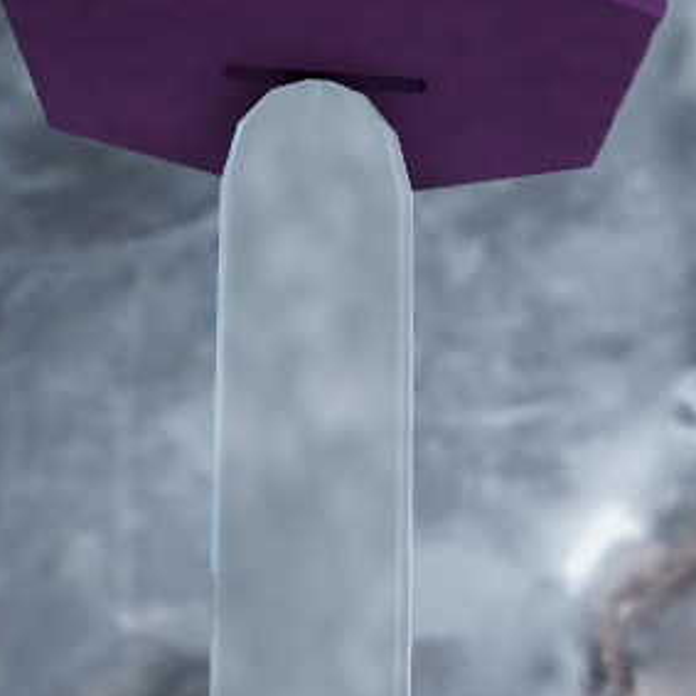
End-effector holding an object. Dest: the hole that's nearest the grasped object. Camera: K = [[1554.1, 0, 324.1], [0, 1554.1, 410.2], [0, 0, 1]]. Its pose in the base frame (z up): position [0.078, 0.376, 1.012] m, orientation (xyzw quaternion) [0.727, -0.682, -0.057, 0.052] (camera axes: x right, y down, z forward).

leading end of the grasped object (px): [318, 82]
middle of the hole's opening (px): [322, 79]
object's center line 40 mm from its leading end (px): [312, 574]
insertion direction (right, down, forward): [0.07, -0.97, 0.23]

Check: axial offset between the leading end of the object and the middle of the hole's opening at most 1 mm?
yes
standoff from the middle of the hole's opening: 1 mm
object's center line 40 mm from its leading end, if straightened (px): [280, 570]
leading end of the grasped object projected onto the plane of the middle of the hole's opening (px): [319, 76]

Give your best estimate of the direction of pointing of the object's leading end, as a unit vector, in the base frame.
[0.94, 0.05, -0.33]

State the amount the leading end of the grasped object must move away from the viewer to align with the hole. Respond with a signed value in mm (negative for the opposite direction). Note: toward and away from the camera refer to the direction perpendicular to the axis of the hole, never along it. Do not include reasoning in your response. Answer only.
0

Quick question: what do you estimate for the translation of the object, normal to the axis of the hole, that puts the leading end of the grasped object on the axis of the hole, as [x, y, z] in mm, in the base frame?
[-0.1, -0.3, -0.3]

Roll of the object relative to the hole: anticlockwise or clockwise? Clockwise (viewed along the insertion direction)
clockwise

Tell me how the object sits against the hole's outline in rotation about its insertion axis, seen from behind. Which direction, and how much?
Clockwise, 8.2 degrees

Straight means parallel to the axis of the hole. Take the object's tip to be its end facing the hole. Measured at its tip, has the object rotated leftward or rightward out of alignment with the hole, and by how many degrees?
Leftward, 3.6°

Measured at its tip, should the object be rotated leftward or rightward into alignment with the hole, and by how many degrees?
Rightward, 3.6°

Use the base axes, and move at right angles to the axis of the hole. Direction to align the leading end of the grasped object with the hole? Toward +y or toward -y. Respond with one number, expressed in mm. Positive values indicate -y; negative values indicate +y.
0

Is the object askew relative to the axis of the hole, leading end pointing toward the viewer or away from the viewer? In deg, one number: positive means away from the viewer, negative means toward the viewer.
-3.1

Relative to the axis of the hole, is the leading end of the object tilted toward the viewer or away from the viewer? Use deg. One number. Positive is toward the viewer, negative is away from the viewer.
3.1
